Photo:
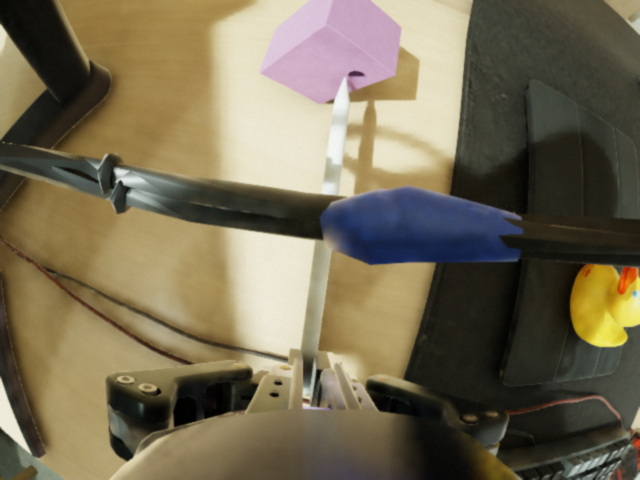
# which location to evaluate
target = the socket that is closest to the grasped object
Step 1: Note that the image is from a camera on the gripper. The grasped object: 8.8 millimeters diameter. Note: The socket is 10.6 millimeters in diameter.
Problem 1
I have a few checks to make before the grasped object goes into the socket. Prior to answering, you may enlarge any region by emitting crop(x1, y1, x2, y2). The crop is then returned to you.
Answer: crop(290, 20, 390, 120)
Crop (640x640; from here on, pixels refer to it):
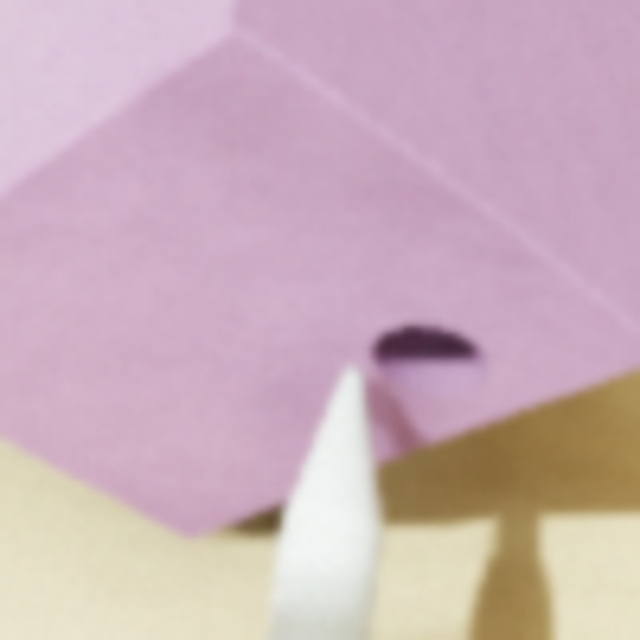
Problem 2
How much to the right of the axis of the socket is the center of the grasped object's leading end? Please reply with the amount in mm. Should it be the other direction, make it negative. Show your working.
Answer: Leading end at (353, 371), socket at (431, 361)
Gap along the axis ≈ 1.6 mm
Pushed straight in, it lands at (356, 357)
Its miss has a component of 74.1 px to the left
Scale that way ≈ 11.22 px/mm
Offset = 74.1 / 11.22 = 6.6 mm
Answer: -6.6
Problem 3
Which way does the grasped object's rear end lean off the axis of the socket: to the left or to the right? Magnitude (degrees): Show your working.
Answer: Leading end at (353, 371)
20 mm back along its center line: (329, 559)
If it were straight, that would be at (311, 554)
The difference has a component of 18.0 px to the right
At about 11.68 px/mm, that's 18.0 / 11.68 = 1.5 mm
Its rear end leans asin(1.5 / 20) = 4° that way, so its leading end points to the left
Answer: Right, 4°
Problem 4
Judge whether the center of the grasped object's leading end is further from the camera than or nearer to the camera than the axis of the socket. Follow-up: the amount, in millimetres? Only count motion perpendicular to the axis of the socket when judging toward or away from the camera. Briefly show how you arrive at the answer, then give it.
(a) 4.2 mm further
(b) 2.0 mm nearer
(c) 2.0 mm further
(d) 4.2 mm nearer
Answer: Leading end at (353, 371), socket at (431, 361)
Gap along the axis ≈ 1.6 mm
Pushed straight in, it lands at (356, 357)
Its miss has a component of 12.2 px further from the camera
Scale that way ≈ 6.05 px/mm
Offset = 12.2 / 6.05 = 2.0 mm
Answer: c
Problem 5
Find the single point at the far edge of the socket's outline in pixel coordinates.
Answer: (423, 392)
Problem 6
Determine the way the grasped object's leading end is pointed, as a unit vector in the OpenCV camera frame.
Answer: [0.13, -0.99, 0.03]
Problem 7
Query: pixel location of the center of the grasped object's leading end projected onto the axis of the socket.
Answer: (428, 375)
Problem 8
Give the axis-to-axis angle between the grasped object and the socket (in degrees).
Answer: 5°
